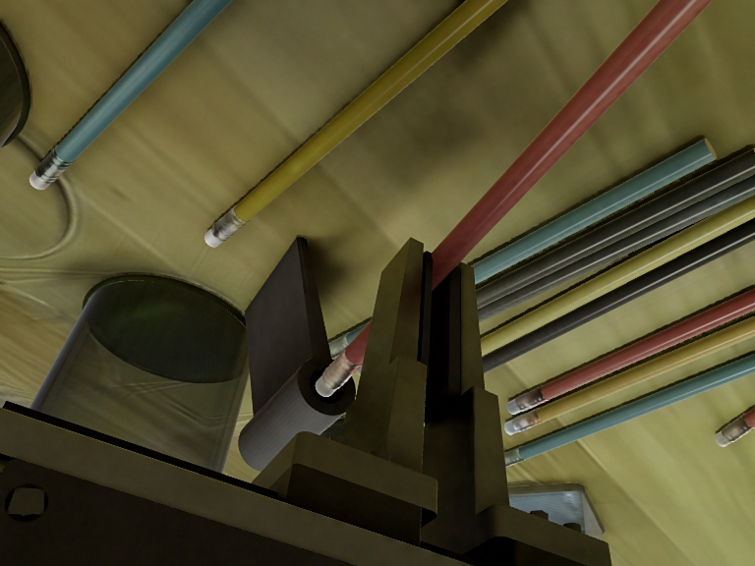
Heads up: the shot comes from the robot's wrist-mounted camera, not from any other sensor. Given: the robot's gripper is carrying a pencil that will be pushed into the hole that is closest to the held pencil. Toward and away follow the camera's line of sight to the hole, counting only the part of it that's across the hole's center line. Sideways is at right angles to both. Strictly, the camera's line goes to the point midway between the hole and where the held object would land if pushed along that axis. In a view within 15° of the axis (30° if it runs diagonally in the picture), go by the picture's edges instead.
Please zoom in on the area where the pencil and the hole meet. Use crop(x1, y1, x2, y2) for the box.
crop(270, 340, 370, 440)
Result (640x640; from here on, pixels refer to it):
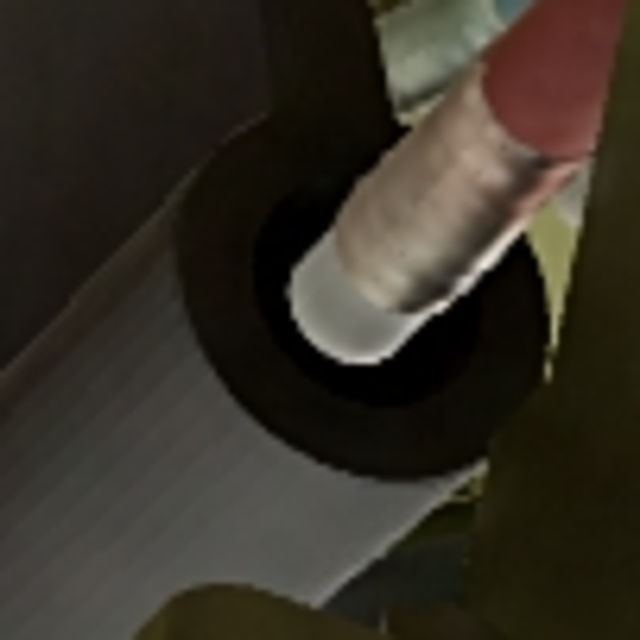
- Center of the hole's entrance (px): (368, 288)
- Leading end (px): (341, 313)
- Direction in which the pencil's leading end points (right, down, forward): [-0.49, 0.57, 0.66]
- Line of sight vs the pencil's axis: 39°
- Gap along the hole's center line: 2.7 mm
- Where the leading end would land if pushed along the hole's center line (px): (318, 333)

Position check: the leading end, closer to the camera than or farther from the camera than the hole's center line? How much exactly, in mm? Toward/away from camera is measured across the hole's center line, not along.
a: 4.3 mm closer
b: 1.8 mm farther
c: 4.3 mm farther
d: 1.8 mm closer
a

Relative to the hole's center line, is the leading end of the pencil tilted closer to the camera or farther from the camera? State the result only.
Closer

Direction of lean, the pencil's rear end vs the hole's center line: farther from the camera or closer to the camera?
Farther
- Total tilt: 4°
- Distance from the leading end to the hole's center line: 4.3 mm
